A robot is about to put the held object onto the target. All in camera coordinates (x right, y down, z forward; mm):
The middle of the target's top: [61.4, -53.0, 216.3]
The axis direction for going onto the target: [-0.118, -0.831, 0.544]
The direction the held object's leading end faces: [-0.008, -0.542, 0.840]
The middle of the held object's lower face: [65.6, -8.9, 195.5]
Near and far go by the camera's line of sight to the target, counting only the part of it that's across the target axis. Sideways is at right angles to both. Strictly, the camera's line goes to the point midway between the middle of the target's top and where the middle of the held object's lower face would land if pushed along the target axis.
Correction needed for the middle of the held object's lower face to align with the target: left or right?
Right
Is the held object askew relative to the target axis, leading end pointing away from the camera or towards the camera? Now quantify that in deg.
24° away
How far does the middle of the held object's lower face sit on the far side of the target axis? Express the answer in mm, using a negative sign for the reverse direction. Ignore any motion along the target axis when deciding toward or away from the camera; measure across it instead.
5.4
